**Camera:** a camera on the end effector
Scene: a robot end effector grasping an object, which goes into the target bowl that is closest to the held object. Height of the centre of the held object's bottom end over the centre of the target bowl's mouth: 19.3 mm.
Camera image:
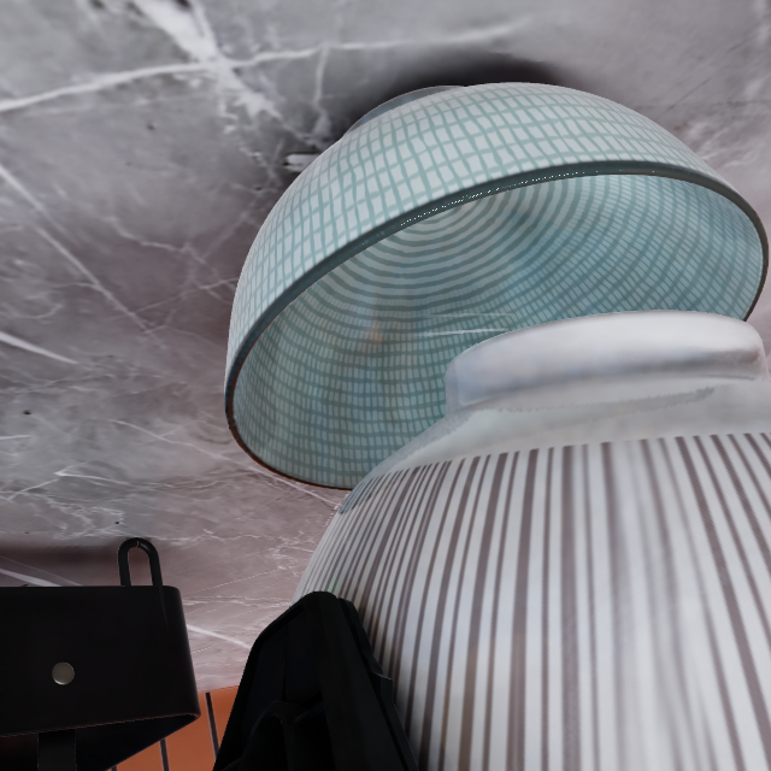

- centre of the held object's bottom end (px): (596, 354)
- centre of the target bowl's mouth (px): (497, 367)
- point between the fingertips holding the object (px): (335, 633)
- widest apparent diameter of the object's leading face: 315 px
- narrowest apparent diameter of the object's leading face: 73 px
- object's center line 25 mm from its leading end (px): (613, 507)
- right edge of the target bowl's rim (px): (758, 262)
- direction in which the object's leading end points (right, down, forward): [-0.06, -0.97, 0.22]
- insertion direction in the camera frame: [-0.25, -0.84, 0.47]
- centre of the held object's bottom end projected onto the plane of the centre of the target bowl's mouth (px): (555, 263)
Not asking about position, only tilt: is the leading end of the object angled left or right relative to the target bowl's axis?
right
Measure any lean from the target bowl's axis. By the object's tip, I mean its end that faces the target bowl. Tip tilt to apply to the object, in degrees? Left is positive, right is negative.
+16°
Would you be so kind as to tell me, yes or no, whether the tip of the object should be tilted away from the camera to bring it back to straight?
Yes
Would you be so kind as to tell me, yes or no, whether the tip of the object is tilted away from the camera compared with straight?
No
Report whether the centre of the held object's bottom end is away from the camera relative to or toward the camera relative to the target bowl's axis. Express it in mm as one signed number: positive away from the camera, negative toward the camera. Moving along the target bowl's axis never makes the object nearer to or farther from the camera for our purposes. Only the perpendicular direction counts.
-28.5
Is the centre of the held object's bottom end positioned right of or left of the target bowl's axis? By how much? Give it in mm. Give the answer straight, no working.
17.4 mm right
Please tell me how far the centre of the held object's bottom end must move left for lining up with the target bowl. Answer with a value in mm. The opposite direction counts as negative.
17.4
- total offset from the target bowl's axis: 33.4 mm
